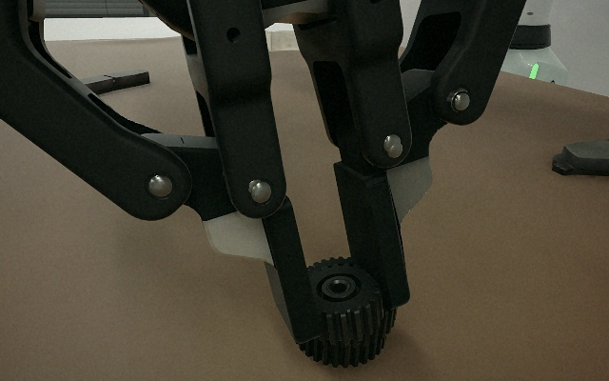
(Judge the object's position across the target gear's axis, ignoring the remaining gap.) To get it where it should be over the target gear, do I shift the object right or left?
right

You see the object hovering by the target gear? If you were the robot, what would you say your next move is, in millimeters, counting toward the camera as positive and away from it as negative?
-20.0 mm

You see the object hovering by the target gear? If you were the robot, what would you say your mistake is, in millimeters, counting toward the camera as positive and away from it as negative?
+20.0 mm

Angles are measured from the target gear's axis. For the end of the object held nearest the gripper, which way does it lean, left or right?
left

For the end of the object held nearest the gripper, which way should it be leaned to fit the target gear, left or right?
right
